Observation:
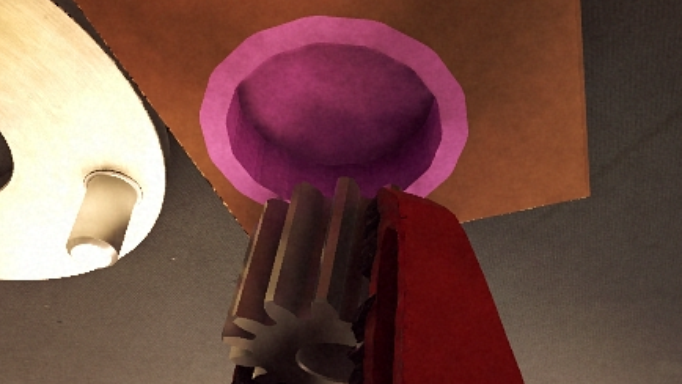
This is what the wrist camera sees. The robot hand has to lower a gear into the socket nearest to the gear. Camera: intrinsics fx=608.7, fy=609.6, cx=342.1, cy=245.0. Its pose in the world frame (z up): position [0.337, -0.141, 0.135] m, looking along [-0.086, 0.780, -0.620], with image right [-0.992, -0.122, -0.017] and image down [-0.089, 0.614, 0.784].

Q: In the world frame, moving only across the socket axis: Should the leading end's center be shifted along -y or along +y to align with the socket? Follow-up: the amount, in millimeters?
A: -y, 6.7 mm
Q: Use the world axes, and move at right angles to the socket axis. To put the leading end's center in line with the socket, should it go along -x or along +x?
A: +x
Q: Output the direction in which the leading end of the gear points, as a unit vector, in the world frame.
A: [-0.12, -0.05, -0.99]
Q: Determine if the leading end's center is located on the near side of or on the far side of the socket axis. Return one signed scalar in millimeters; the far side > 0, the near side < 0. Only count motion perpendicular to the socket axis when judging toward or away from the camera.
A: +7.4
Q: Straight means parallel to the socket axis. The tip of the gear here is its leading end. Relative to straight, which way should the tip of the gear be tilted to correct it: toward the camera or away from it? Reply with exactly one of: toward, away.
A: away
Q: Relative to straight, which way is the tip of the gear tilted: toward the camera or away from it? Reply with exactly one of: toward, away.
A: toward
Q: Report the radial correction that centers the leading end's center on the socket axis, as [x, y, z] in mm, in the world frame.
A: [6.3, -6.7, 0.0]
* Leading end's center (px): (358, 248)
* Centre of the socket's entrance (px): (334, 137)
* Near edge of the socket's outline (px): (333, 42)
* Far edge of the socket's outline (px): (334, 209)
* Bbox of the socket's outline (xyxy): [226, 43, 442, 208]
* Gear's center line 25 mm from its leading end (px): (340, 362)
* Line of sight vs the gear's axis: 54°
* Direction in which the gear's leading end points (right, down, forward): [0.15, -0.80, 0.58]
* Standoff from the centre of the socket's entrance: 24.4 mm
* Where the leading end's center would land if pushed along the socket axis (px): (358, 162)
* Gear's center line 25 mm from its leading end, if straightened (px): (358, 361)
